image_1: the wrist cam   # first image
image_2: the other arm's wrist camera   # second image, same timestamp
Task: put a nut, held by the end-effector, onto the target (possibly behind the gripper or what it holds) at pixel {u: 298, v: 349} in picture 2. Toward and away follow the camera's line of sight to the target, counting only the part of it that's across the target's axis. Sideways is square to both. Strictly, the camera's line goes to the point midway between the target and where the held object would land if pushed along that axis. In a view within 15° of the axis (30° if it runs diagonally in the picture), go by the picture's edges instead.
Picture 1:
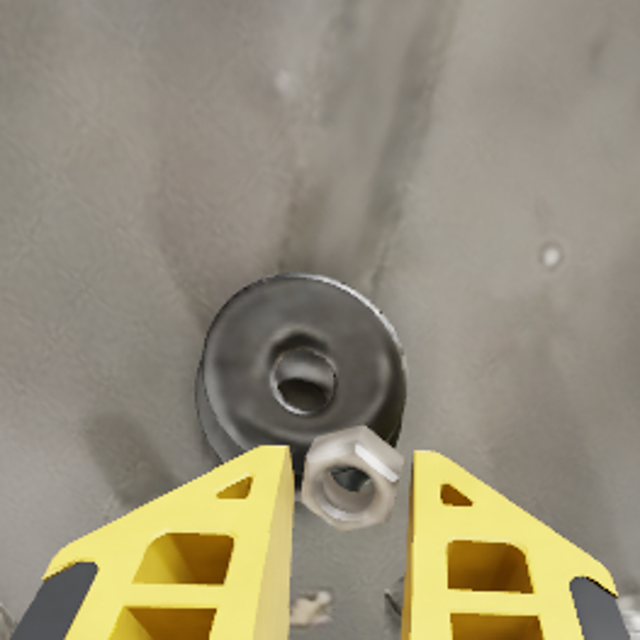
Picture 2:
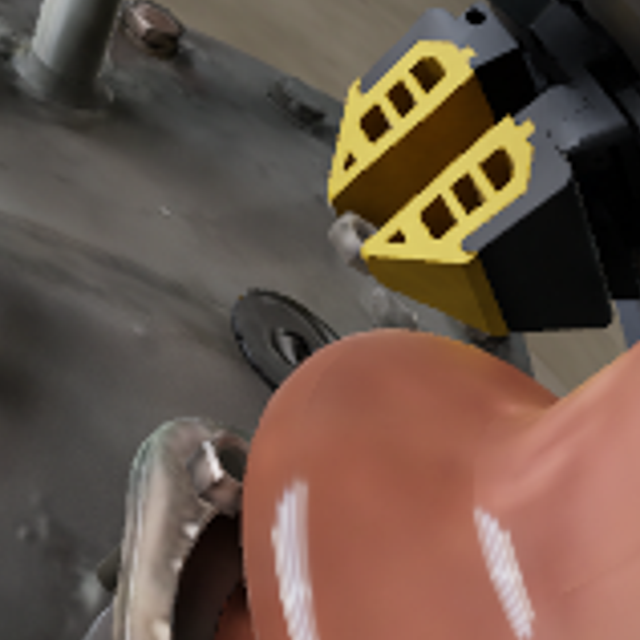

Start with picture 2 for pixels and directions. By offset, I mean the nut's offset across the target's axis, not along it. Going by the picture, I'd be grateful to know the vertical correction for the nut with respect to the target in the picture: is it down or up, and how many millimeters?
Down, 8.5 mm
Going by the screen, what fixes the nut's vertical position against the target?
Bring it lower
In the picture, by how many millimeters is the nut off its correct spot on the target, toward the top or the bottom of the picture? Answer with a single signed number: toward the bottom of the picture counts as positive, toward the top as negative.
-8.5 mm
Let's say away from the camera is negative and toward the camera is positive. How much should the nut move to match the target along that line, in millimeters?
+14.3 mm
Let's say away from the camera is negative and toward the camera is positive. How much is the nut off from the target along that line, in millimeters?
-14.3 mm
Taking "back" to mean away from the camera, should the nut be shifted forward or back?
forward
